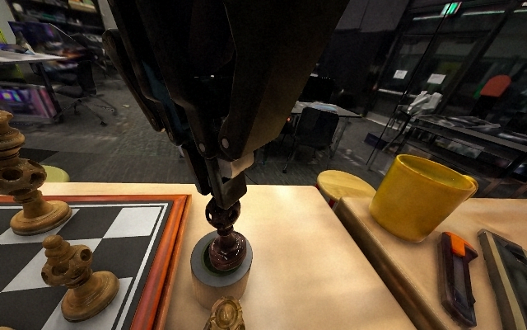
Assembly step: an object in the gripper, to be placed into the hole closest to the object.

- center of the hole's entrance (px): (223, 253)
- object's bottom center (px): (228, 253)
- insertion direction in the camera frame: [-0.16, 0.85, 0.50]
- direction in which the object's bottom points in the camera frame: [0.01, 0.91, 0.43]
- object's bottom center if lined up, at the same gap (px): (223, 249)
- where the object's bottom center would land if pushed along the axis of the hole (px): (228, 257)

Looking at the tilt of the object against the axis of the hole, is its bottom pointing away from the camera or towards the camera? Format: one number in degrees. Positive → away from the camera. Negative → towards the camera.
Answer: -6

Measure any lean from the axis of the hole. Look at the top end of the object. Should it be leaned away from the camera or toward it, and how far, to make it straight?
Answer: Toward the camera, 6 degrees

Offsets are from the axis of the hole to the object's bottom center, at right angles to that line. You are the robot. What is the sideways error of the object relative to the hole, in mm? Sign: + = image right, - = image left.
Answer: +4.7 mm

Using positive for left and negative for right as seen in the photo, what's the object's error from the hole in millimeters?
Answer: -4.7 mm

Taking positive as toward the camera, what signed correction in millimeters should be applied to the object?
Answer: -3.1 mm

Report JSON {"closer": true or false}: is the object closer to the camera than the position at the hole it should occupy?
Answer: {"closer": true}

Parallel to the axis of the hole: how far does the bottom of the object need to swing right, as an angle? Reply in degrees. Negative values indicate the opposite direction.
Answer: -10
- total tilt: 11°
